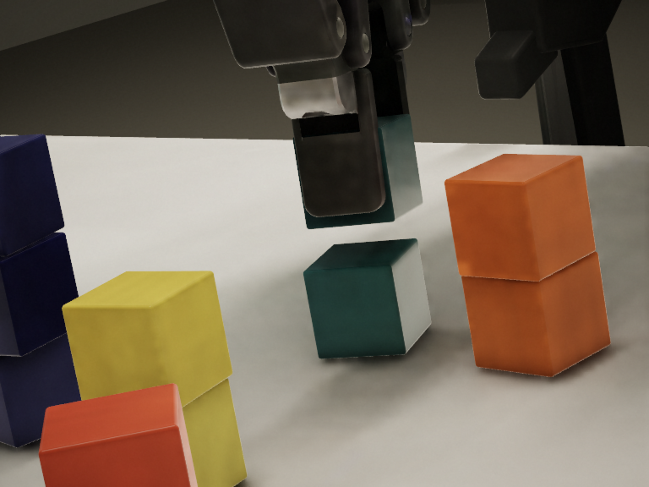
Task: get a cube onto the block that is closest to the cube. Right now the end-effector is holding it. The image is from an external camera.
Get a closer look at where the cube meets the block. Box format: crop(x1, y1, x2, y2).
crop(280, 100, 490, 310)
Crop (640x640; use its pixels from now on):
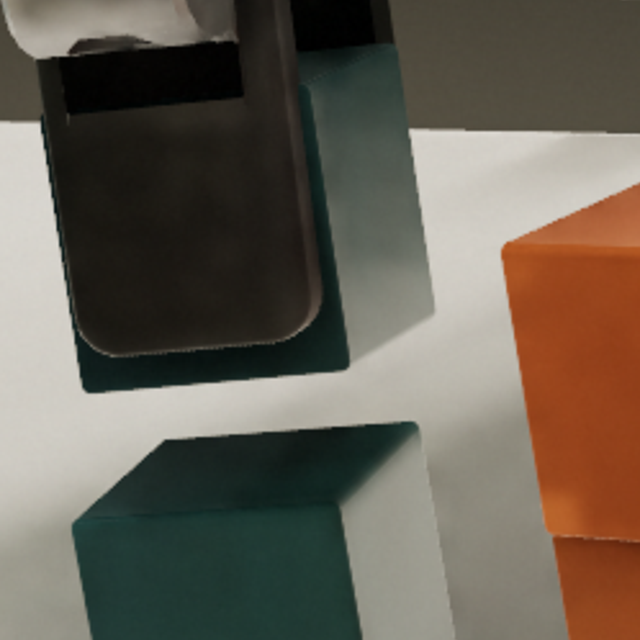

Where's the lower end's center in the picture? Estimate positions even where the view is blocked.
(262, 356)

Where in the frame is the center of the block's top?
(246, 469)

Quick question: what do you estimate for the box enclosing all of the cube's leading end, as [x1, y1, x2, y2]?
[79, 317, 439, 396]

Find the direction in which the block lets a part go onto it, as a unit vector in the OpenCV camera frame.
[0.17, 0.95, 0.25]

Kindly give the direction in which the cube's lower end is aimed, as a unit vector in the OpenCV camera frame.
[0.15, 0.97, 0.16]

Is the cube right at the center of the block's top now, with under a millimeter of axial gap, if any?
no

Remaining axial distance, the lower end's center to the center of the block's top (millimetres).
9.8 mm

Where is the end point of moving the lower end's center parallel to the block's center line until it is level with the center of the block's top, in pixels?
(280, 460)

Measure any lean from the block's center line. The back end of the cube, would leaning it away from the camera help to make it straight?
No

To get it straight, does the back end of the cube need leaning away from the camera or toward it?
Toward the camera

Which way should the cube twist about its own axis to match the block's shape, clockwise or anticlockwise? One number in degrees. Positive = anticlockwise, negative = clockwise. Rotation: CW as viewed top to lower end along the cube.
1

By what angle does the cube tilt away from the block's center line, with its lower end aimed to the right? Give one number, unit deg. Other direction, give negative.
-1

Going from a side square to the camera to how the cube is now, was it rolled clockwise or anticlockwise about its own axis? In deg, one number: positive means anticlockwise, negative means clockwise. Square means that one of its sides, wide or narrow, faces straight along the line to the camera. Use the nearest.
-21
